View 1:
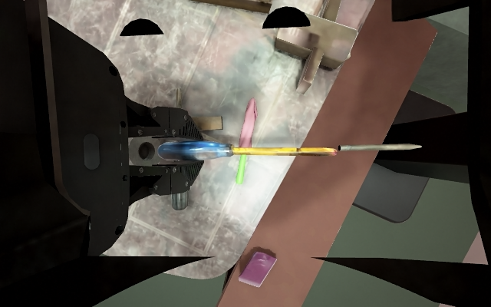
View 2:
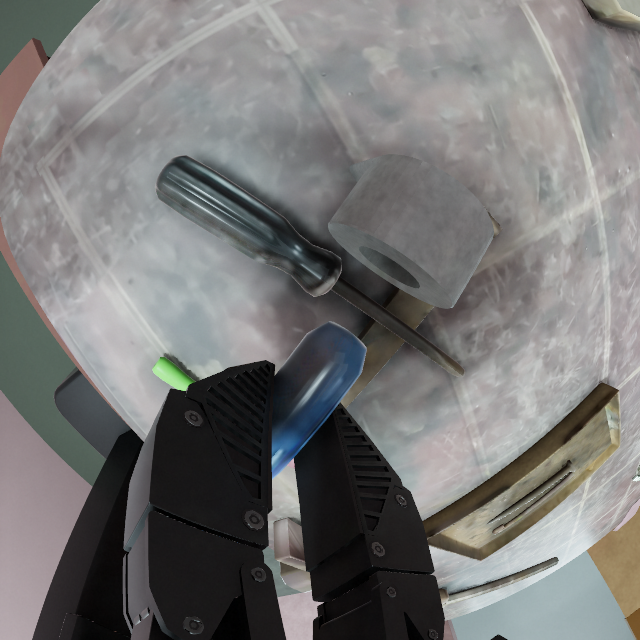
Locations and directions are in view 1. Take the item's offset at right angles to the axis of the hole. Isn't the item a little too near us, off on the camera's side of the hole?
Yes
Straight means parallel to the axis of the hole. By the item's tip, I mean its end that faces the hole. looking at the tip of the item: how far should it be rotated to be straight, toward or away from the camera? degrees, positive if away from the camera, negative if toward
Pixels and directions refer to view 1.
+9°
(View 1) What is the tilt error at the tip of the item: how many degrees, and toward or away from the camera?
9° toward the camera
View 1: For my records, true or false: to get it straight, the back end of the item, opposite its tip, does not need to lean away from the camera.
True
